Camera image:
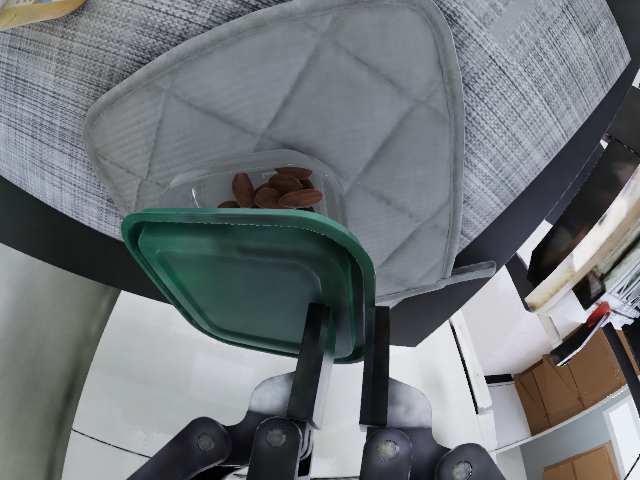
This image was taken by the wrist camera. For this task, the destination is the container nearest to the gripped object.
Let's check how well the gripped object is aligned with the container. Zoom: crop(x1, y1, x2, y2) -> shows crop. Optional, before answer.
crop(50, 20, 420, 390)
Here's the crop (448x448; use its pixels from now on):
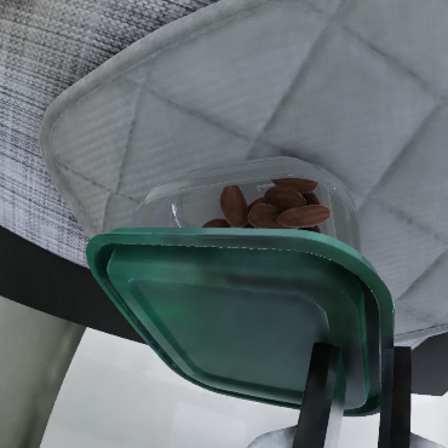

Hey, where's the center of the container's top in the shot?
[253, 282]

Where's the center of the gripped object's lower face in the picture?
[246, 332]

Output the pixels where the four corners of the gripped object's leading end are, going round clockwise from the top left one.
[84, 227], [383, 230], [383, 404], [191, 372]

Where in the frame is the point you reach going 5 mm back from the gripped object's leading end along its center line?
[241, 345]

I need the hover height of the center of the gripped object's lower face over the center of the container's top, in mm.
31 mm

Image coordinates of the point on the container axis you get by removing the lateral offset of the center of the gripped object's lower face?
[243, 347]

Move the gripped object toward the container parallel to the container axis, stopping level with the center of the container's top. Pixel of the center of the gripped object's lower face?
[256, 266]

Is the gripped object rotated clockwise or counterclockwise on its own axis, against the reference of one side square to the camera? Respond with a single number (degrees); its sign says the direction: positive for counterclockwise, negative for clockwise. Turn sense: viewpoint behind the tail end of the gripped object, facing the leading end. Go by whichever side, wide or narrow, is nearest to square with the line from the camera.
29

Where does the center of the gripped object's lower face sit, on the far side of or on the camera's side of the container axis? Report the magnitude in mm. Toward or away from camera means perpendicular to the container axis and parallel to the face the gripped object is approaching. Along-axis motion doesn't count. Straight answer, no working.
camera's side, 8 mm

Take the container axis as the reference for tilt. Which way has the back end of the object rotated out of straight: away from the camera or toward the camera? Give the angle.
Away from the camera, 8°

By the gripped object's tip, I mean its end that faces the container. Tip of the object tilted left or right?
Right

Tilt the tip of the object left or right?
Left
